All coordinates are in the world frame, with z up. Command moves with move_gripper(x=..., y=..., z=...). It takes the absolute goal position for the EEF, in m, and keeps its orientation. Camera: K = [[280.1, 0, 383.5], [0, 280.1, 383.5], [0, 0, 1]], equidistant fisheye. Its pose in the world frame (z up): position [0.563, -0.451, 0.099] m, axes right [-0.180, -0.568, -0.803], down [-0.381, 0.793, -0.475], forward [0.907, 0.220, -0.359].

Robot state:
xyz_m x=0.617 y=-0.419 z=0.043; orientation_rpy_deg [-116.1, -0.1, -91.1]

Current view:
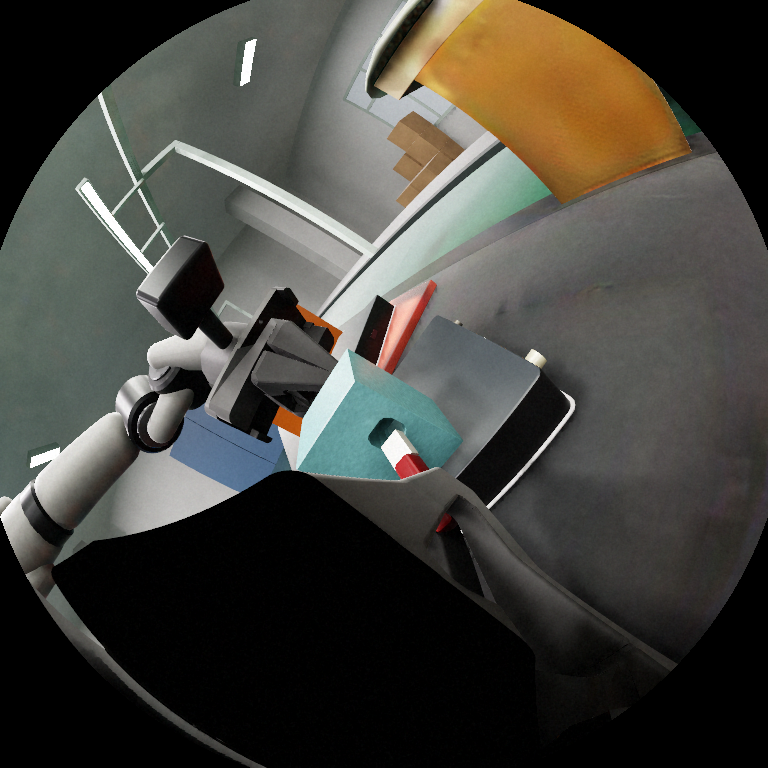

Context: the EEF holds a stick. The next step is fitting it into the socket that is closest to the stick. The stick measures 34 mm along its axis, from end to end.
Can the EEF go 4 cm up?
move_gripper(x=0.617, y=-0.419, z=0.083)

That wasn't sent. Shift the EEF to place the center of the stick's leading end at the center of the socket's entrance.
move_gripper(x=0.621, y=-0.418, z=0.043)
